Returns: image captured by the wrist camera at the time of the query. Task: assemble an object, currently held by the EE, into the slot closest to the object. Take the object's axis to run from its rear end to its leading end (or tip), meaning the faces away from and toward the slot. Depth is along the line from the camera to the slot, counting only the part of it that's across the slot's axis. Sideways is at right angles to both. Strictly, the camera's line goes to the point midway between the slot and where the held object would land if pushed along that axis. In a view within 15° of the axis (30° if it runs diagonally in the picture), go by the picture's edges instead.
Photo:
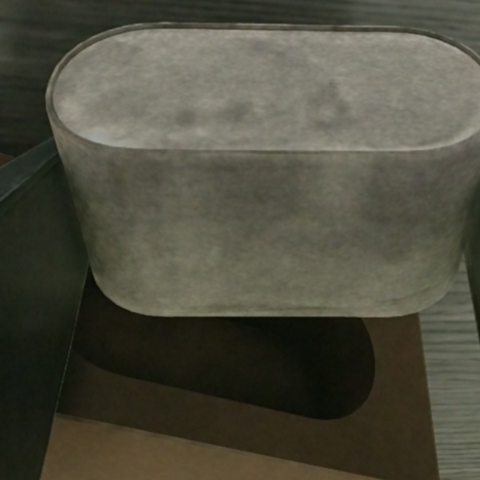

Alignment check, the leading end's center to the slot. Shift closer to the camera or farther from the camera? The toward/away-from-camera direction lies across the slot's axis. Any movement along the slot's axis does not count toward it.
closer
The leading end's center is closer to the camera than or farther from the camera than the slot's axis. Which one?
farther
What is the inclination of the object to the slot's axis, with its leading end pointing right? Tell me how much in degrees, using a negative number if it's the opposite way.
22
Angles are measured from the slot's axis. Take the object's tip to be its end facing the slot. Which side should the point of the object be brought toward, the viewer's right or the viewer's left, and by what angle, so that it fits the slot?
The viewer's left, 22°
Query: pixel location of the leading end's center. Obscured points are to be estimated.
x=276, y=249
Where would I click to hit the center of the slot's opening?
x=225, y=321
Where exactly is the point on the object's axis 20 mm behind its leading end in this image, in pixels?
x=275, y=179
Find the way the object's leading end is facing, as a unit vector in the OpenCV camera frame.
[-0.01, 0.74, 0.68]
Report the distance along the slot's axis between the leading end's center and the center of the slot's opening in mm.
27.1 mm
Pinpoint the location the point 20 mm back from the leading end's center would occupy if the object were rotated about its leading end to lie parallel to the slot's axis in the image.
x=322, y=188
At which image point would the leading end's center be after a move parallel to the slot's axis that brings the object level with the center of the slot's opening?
x=224, y=316
